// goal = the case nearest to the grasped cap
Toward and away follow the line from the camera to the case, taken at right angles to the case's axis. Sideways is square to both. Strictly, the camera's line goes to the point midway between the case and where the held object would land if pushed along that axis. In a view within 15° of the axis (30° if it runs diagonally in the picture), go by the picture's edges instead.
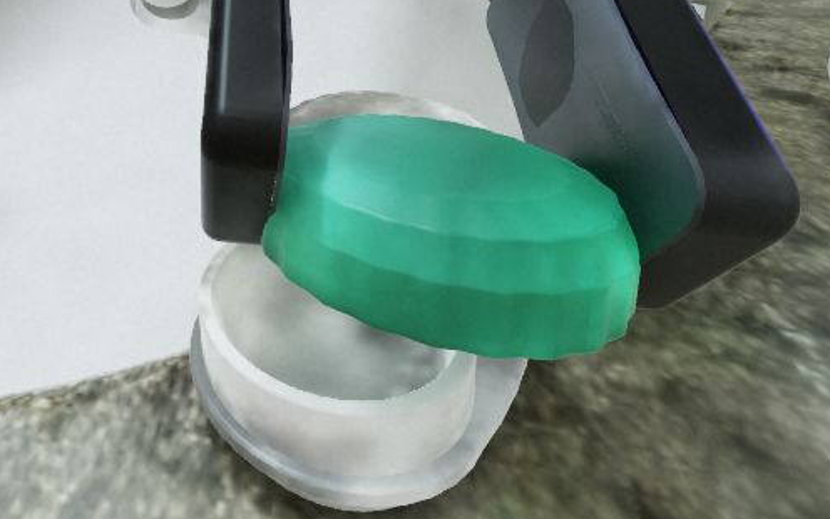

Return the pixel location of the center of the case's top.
(327, 298)

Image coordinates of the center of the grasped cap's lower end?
(421, 250)

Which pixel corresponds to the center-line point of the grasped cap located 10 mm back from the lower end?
(429, 153)

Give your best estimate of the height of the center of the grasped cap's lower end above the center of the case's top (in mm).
6.9

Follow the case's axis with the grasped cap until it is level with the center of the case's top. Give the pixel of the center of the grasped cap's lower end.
(419, 306)

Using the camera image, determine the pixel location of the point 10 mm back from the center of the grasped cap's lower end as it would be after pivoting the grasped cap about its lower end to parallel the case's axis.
(424, 161)

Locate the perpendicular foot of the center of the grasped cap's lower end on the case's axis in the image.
(326, 243)

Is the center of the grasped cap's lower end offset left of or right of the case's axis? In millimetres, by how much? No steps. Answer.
8.7 mm right

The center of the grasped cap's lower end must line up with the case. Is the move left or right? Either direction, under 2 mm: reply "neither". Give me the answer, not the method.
Left

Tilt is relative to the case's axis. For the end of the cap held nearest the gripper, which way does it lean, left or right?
right

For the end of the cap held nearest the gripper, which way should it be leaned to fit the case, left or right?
left

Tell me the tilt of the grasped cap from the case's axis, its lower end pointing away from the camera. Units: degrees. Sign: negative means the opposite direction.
-11

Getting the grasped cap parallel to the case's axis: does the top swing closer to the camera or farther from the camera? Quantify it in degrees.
11° closer
